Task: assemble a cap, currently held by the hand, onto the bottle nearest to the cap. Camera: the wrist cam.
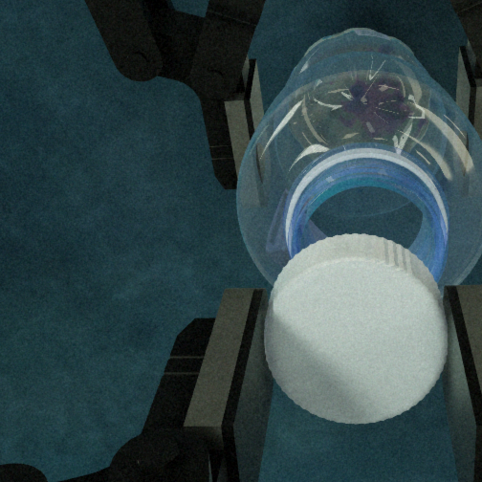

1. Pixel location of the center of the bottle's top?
(367, 251)
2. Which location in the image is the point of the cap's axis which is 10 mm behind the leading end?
(355, 340)
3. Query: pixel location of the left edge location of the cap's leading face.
(268, 317)
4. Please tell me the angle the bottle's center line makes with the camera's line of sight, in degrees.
20 degrees
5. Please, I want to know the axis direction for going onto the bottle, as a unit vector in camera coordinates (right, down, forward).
[0.05, -0.29, 0.96]
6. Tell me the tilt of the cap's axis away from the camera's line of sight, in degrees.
25 degrees
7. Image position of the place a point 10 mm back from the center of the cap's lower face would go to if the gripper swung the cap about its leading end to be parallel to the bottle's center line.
(355, 340)
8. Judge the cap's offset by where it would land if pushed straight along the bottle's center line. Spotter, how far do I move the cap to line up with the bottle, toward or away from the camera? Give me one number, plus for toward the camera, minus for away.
+11.3 mm
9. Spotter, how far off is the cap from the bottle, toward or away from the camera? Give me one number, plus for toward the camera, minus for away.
-11.3 mm
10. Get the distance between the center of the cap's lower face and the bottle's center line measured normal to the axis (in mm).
11.6 mm
